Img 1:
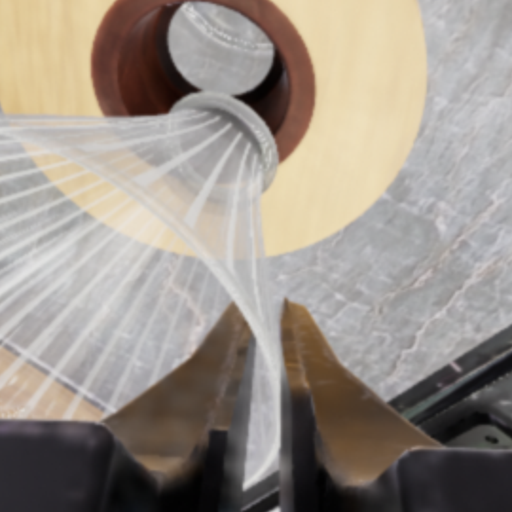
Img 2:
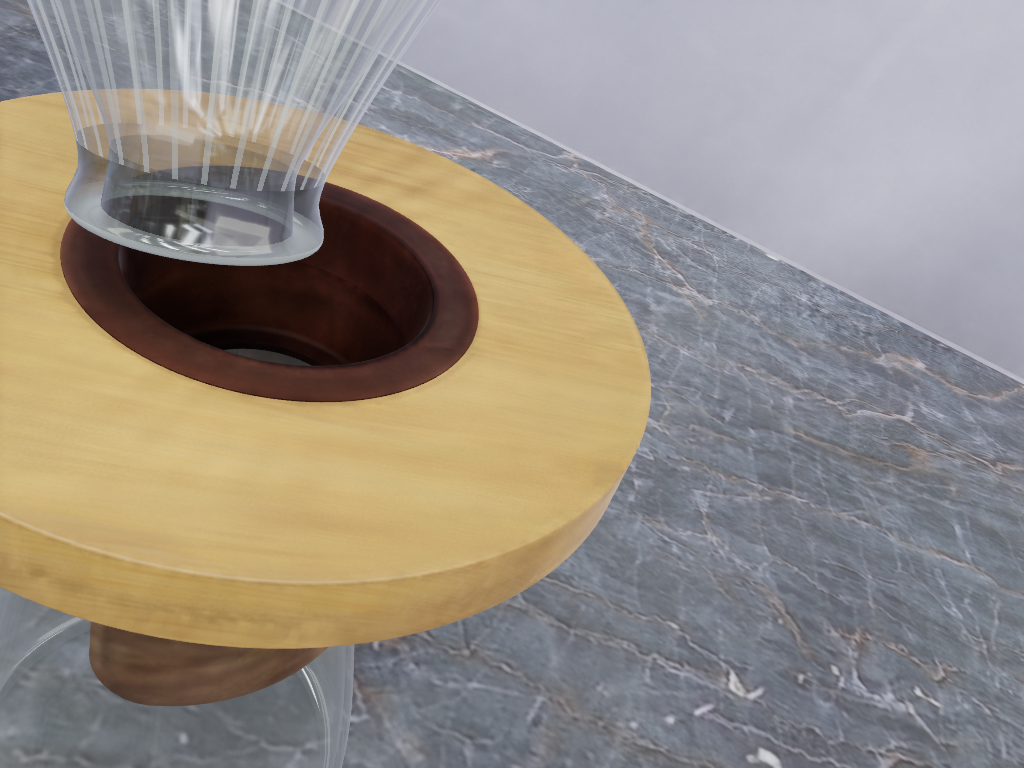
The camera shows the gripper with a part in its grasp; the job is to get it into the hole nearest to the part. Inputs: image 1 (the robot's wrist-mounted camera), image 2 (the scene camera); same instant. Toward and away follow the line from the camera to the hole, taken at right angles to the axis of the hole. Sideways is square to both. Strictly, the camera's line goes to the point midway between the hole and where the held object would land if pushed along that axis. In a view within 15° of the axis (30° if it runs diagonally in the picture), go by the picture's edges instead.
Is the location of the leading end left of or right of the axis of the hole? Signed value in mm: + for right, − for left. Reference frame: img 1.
10.6
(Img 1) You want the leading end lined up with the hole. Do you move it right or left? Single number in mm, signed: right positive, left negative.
-10.6
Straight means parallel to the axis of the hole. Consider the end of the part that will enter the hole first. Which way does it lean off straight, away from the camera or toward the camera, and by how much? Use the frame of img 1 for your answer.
Toward the camera, 6°
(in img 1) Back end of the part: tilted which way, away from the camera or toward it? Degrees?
Away from the camera, 6°
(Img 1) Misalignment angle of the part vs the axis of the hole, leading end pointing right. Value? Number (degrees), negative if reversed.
13
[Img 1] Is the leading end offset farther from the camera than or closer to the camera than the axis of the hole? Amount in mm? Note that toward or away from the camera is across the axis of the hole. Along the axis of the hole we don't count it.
farther, 9.7 mm
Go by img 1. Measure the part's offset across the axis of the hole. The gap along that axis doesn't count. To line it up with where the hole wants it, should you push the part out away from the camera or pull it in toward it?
Pull in
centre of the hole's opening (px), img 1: (202, 88)
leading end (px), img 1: (221, 147)
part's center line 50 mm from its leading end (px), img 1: (128, 255)
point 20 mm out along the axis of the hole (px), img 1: (186, 123)
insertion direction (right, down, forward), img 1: [0.11, -0.63, 0.77]
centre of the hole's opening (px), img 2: (285, 266)
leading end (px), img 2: (199, 226)
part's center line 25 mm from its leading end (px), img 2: (218, 37)
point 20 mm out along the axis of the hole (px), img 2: (306, 148)
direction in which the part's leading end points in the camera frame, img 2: [-0.23, 0.90, 0.38]
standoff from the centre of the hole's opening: 8.5 mm
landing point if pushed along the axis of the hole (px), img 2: (193, 276)
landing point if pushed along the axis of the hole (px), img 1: (227, 132)
